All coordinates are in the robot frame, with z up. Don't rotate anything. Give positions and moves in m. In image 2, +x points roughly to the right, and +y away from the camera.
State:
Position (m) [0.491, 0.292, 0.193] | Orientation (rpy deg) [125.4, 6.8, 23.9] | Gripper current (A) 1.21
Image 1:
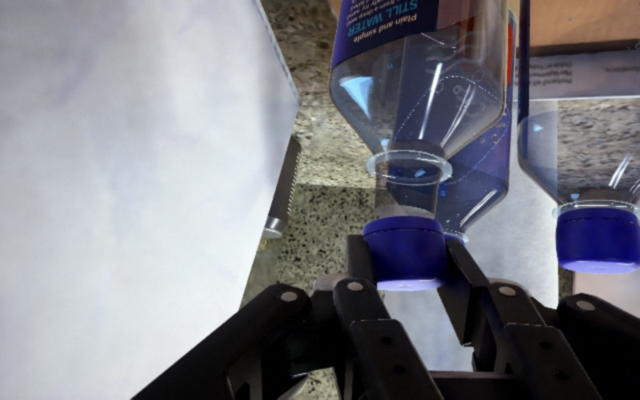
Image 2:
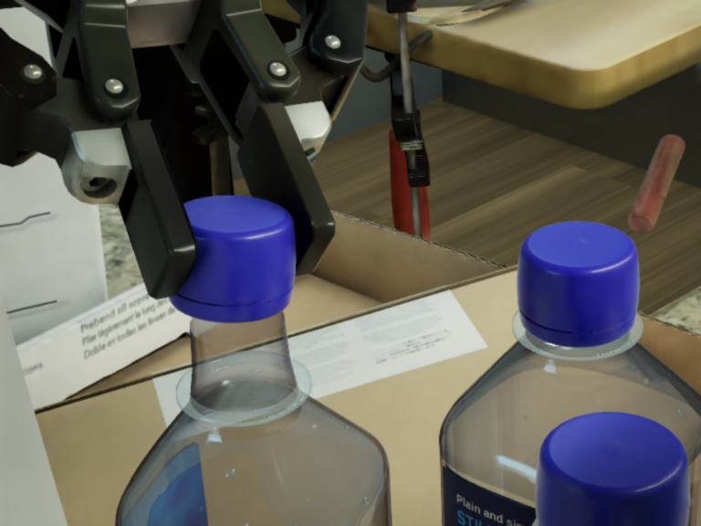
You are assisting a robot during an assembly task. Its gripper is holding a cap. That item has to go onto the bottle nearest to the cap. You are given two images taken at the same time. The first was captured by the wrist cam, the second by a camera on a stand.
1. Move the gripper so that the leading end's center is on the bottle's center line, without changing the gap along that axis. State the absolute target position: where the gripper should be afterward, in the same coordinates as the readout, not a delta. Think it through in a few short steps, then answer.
Now at [0.491, 0.292, 0.193]
Move by [0.001, -0.001, 0.000]
x: 0.491 + 0.001 = 0.492
y: 0.292 - 0.001 = 0.291
z: 0.193 + 0.000 = 0.193
Final answer: [0.492, 0.291, 0.193]
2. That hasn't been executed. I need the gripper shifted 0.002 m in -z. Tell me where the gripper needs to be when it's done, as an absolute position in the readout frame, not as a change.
[0.491, 0.292, 0.191]
